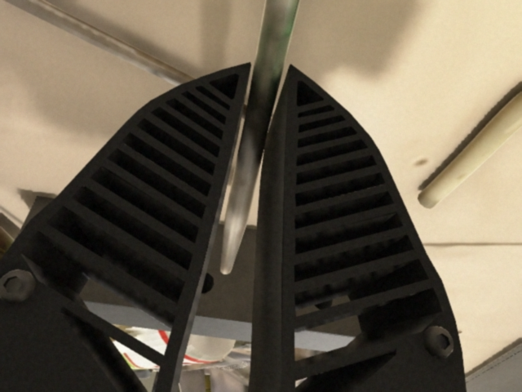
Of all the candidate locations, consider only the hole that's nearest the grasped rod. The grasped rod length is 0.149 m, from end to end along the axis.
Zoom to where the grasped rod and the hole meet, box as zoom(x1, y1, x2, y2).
zoom(150, 220, 270, 340)
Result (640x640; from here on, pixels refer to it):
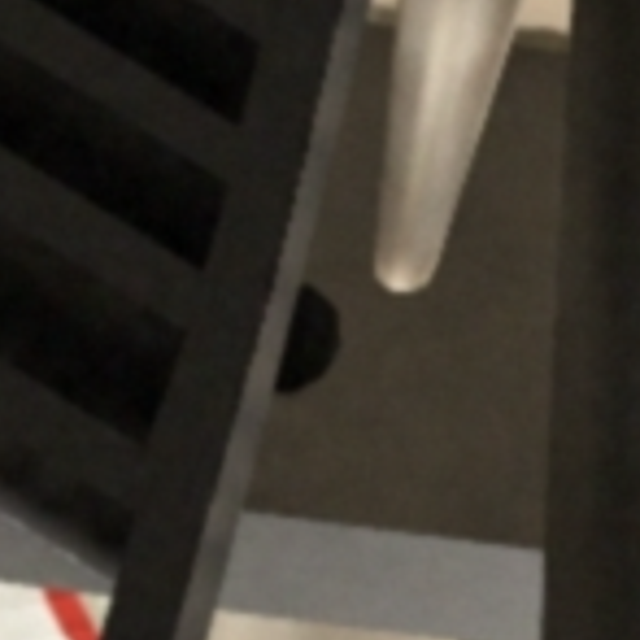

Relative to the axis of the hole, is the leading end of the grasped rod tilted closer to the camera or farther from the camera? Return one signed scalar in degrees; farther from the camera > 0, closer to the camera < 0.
0

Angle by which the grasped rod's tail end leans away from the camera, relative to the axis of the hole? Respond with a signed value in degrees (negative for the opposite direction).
0

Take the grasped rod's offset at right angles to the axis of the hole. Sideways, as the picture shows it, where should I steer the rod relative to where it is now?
Further left

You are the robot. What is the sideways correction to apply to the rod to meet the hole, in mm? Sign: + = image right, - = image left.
-7.7 mm

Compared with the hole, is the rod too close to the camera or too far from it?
Too close

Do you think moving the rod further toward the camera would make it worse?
Yes
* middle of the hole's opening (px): [282, 336]
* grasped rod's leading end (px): [404, 262]
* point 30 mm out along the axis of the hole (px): [299, 177]
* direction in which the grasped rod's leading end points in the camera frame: [-0.16, 0.54, 0.83]
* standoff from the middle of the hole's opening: 28.9 mm
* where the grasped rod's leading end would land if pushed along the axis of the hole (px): [372, 404]
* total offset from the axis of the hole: 8.9 mm
